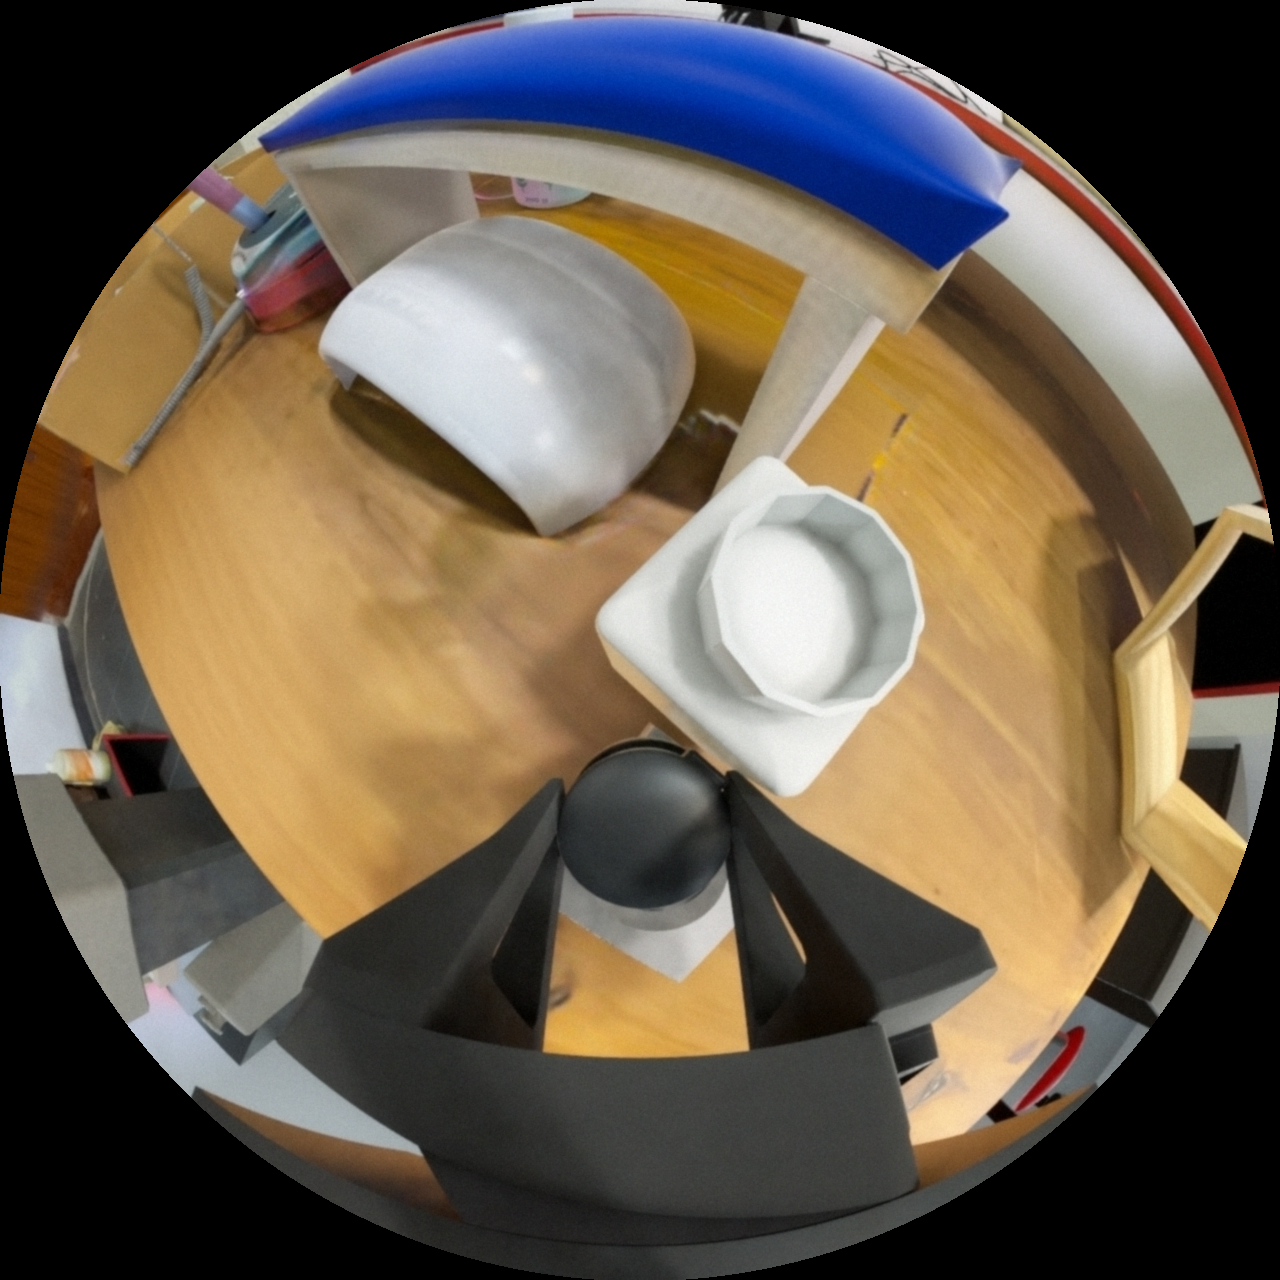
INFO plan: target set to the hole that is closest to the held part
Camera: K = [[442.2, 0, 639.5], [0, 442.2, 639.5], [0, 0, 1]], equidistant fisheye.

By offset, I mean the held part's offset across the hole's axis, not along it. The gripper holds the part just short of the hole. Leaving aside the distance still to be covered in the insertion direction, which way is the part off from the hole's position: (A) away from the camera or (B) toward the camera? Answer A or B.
B

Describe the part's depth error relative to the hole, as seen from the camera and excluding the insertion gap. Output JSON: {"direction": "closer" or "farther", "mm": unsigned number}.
{"direction": "closer", "mm": 25.7}

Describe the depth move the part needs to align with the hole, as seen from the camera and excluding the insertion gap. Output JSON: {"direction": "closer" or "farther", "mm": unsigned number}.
{"direction": "farther", "mm": 25.7}
